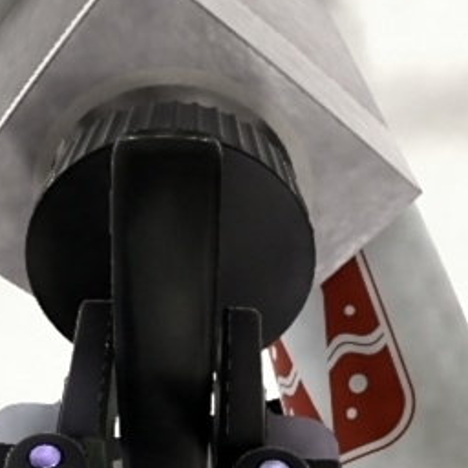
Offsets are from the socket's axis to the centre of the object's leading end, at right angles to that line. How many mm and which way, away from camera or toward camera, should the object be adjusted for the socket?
5 mm away from the camera.

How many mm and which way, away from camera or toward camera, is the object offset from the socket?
5 mm toward the camera.

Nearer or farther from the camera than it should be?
nearer

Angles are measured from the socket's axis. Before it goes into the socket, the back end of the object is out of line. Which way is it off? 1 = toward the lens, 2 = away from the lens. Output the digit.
1

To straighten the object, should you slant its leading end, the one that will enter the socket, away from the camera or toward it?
toward
